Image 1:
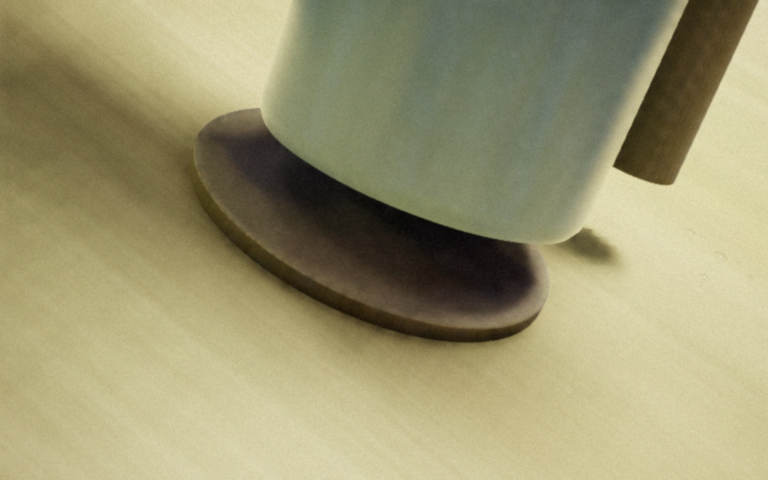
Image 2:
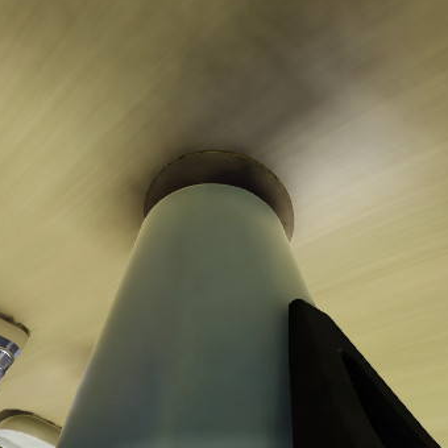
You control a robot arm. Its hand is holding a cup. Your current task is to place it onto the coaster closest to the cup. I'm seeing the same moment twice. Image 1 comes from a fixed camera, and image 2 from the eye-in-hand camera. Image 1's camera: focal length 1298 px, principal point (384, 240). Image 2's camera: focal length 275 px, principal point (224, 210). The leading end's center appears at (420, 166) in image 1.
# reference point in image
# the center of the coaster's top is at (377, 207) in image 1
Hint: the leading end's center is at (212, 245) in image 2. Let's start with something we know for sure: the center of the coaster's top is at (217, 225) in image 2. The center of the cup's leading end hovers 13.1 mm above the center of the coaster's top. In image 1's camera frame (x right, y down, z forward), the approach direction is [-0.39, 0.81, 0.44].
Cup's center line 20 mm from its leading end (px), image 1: (452, 86)
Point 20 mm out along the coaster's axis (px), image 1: (411, 134)
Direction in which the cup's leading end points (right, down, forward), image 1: [-0.35, 0.89, 0.31]
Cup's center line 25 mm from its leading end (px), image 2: (213, 278)
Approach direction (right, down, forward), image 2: [0.11, -0.51, 0.85]
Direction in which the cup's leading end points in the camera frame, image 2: [-0.04, -0.52, 0.85]
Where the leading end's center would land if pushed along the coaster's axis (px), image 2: (215, 232)
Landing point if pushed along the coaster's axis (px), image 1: (398, 213)
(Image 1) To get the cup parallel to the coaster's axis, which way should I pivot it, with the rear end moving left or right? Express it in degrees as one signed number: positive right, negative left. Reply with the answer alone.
4
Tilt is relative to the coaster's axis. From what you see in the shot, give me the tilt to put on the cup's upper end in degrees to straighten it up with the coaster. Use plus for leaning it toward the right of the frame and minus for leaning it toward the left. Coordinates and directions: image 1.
4°
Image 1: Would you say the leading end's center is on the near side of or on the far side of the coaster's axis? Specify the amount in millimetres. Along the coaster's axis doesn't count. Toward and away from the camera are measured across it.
Far side, 1.9 mm
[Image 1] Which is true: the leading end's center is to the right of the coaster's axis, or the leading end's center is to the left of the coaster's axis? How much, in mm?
Right, 5.0 mm
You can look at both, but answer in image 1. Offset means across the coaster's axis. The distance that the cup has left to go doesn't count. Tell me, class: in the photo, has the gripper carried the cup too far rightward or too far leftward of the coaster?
It has carried it too far rightward.
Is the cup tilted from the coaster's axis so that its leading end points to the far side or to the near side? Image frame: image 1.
Near side
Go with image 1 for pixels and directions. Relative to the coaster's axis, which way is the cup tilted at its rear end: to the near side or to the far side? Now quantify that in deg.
Far side, 8°
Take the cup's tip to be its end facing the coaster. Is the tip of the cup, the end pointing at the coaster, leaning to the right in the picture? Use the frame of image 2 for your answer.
No
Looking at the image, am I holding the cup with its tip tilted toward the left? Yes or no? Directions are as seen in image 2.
Yes
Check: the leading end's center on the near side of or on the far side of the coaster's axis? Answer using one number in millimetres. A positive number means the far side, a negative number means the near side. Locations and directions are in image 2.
5.3
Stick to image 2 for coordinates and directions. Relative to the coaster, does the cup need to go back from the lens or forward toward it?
Forward toward the lens, 5.3 mm.
